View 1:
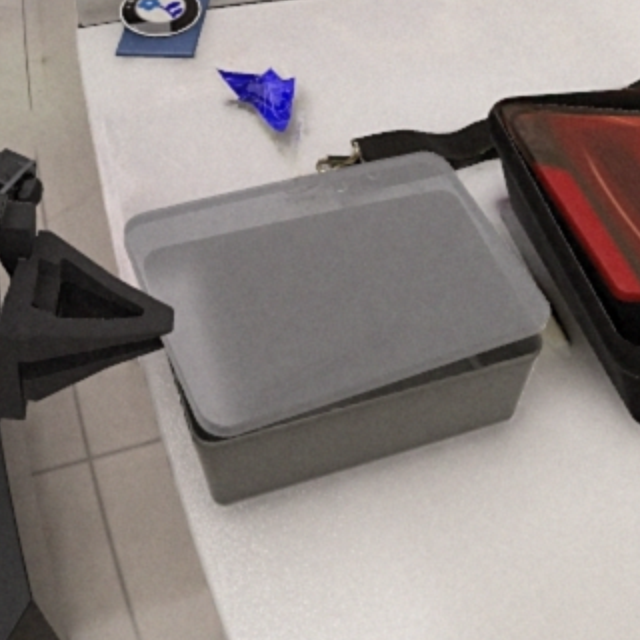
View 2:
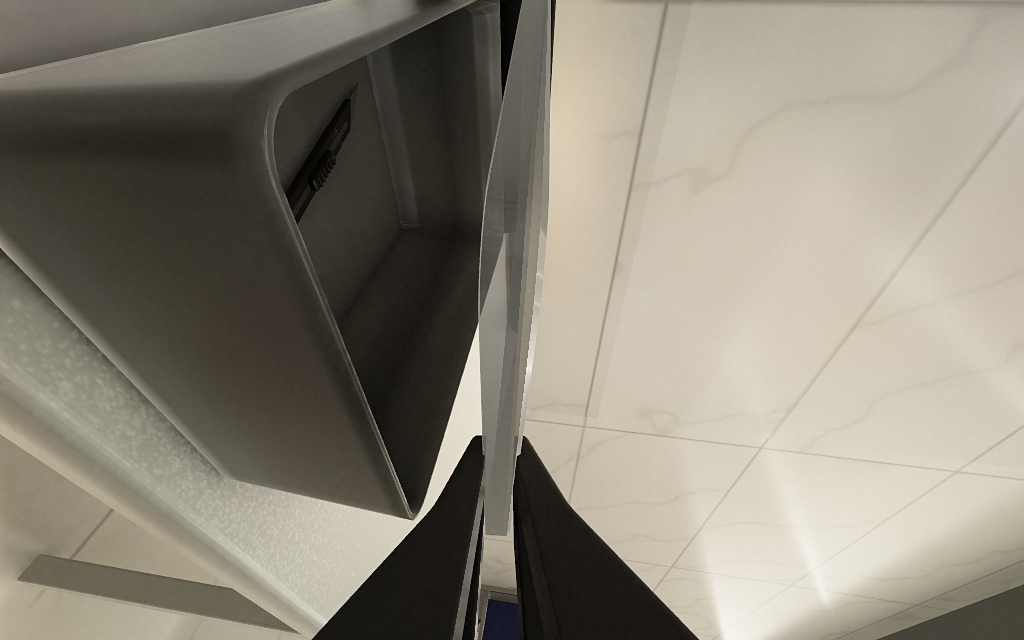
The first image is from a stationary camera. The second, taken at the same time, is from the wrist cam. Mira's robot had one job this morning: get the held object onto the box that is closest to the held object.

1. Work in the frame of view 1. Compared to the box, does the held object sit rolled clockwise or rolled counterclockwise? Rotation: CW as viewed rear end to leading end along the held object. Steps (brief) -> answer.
Across its leading end, its midline runs from [156, 328] to [491, 236]
Matched to the box, that would run from [150, 310] to [500, 250]
So it's rolled about 7° counterclockwise
Answer: counterclockwise

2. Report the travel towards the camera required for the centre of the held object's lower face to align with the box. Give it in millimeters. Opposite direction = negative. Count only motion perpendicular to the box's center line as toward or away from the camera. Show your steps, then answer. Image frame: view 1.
View 1: leading end at [335, 278], box at [337, 300]
View 2: leading end at [510, 223], box at [463, 216]
Let g be the gap along the axis, d the offset away from view 1's camera, and s the offset to the right in view 1
s ≈ -1.7 mm
In view 1 it looks 12.1 mm out along the axis: 0.66 g + 0.75 d = 12.1
In view 2 it looks 19.1 mm out along the axis: 0.97 g - 0.03 d + 0.24 s = 19.1
Solving: g = 20.1 mm, d = -1.5 mm
Answer: -1.5

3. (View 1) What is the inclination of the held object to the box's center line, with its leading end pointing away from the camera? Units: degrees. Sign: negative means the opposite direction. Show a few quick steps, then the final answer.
Leading end at [335, 278]
10 mm back along its center line: [338, 265]
If it were straight, that would be at [336, 265]
The difference has a component of 0.3 px towards the camera
At about 1.38 px/mm, that's 0.3 / 1.38 = 0.2 mm
Its rear end leans asin(0.2 / 10) = 1° that way, so its leading end points away from the camera
Answer: 1
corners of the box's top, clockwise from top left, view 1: [139, 251], [452, 186], [551, 351], [195, 451]
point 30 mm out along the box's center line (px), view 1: [339, 263]
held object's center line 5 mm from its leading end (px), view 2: [523, 224]
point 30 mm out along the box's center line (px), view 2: [535, 221]
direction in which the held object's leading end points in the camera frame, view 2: [-1.00, -0.07, 0.01]
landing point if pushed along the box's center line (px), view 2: [462, 220]
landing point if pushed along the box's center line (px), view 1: [334, 302]
